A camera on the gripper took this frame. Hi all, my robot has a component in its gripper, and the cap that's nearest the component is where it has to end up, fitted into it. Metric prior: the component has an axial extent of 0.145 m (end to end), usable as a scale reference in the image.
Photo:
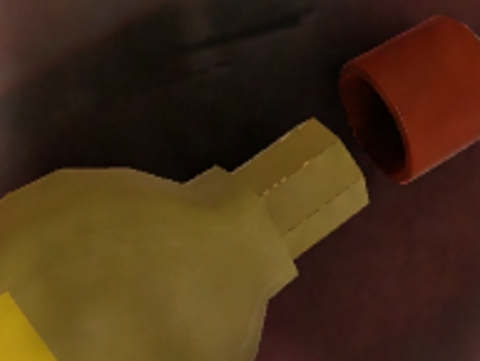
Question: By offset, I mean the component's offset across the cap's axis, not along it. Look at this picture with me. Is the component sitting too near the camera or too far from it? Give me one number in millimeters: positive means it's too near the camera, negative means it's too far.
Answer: +2 mm
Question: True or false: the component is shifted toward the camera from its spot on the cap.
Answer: True
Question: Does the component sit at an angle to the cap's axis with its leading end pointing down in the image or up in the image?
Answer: up
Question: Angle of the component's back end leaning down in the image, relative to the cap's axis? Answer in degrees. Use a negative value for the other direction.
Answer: 8
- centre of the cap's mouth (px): [372, 125]
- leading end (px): [334, 162]
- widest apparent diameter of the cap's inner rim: 114 px
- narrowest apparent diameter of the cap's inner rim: 42 px
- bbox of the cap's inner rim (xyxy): [341, 73, 405, 176]
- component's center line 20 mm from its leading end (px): [224, 241]
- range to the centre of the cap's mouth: 12.0 cm
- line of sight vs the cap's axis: 68°
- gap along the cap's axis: 9 mm
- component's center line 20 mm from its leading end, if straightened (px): [214, 225]
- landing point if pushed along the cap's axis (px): [383, 135]
